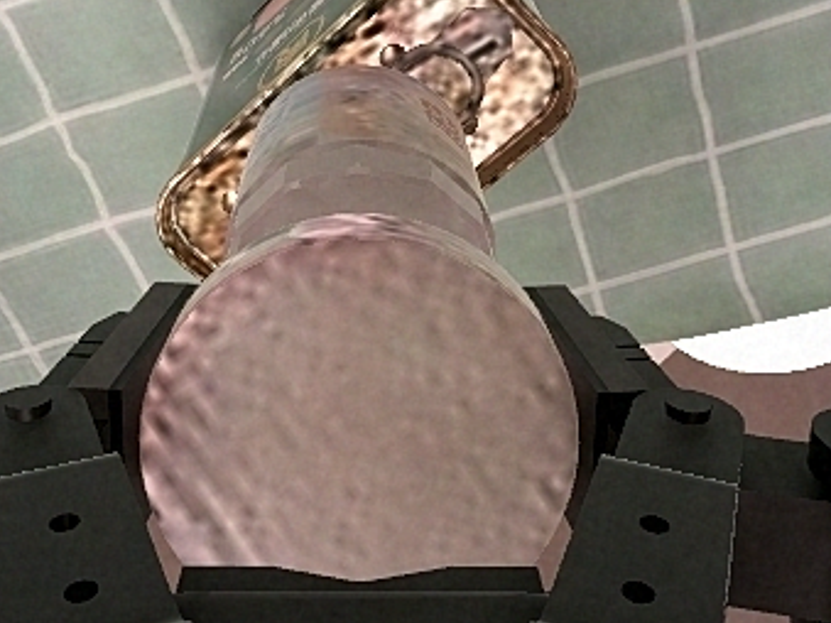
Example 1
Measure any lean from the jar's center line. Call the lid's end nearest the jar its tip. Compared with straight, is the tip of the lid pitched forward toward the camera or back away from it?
The tip is pitched back away from the camera.

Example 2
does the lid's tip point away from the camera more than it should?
yes

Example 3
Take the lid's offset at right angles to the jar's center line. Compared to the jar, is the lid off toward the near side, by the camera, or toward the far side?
Toward the near side, 10 mm.
